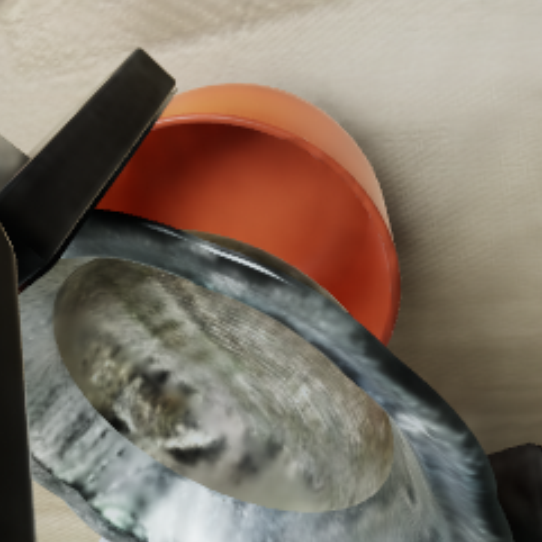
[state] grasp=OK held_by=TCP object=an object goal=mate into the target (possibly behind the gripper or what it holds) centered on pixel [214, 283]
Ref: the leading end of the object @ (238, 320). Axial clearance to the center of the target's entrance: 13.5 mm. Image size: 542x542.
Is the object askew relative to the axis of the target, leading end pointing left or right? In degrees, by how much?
Right, 8°

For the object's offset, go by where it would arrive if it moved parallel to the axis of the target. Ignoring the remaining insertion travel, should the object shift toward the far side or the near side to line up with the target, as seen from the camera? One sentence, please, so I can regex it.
It should shift toward the far side.

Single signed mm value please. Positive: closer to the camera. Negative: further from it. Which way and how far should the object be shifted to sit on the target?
-3

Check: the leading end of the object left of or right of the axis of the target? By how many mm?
Right, 7 mm

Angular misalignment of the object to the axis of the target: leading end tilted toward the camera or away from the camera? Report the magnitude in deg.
Toward, 15°

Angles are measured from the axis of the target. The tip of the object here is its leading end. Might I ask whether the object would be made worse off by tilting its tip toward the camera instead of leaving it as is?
Yes

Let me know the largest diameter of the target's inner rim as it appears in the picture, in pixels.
340 px

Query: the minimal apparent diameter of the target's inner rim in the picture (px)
281 px

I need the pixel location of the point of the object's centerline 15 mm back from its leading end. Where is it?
(207, 385)

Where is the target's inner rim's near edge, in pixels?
(260, 131)

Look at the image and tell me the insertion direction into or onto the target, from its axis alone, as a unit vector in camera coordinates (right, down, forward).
[0.24, -0.34, 0.91]

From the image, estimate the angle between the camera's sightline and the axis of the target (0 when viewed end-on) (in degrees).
35°

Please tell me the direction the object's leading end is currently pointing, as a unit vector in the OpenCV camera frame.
[0.41, -0.51, 0.75]

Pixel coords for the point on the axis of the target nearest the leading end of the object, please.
(200, 321)

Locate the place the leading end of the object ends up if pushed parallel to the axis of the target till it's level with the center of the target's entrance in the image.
(249, 281)
